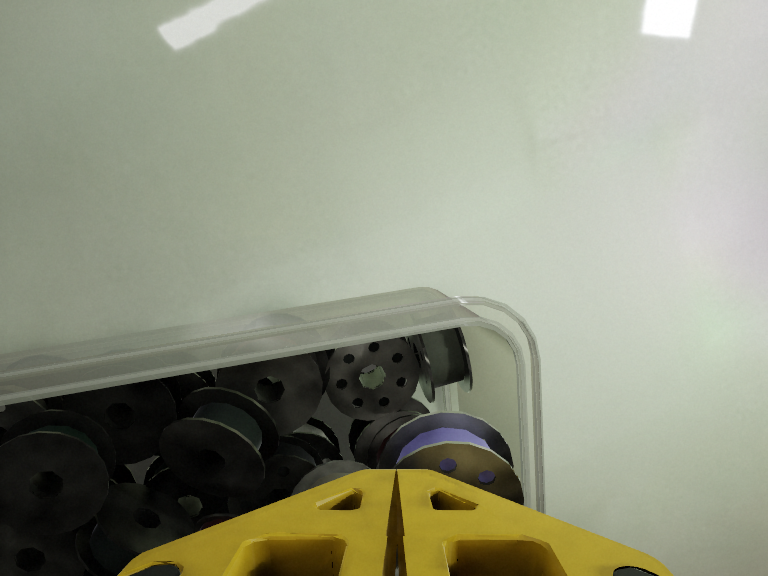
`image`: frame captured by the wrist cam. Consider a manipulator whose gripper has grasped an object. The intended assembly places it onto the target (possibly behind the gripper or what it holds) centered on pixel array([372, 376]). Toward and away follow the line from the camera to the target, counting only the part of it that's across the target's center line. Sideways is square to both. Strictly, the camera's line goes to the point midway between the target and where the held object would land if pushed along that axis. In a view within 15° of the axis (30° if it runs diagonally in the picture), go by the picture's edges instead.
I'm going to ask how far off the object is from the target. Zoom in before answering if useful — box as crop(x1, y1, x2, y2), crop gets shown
crop(210, 176, 610, 576)
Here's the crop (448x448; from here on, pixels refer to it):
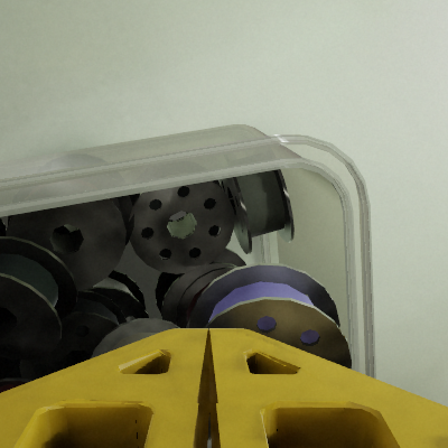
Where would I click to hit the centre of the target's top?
[181, 224]
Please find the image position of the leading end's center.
[263, 328]
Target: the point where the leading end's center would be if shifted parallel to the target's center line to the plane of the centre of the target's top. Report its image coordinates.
[201, 207]
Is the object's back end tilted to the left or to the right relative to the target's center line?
left
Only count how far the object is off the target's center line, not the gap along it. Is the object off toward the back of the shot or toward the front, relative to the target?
Toward the front
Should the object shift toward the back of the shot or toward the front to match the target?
Toward the back
